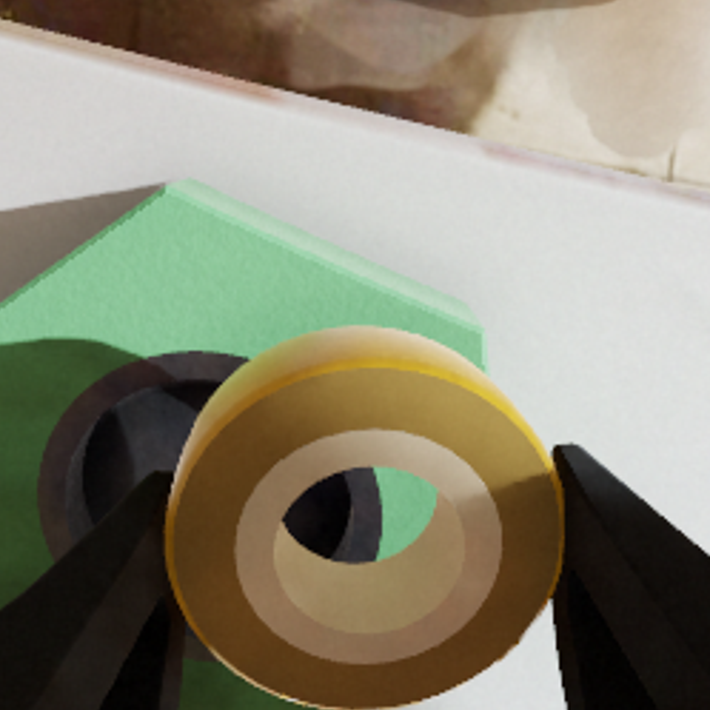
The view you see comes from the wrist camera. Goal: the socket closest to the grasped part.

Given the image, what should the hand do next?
Tilt the grasped part's rear end 3.0° left, pivoting on its leading end. Shift the grasped part 19.5 mm left and 18.8 mm away from the camera. Then guide it straight in.
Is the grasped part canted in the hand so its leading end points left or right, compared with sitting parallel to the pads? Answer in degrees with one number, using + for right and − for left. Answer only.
-4.6
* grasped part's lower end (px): (356, 492)
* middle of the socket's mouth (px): (206, 517)
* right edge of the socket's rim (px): (351, 541)
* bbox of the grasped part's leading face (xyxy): [180, 324, 527, 640]
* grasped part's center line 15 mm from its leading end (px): (367, 539)
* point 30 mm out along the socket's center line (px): (176, 606)
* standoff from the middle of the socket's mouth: 26.7 mm
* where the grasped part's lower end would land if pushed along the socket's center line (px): (353, 427)
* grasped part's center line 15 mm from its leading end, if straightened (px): (359, 541)
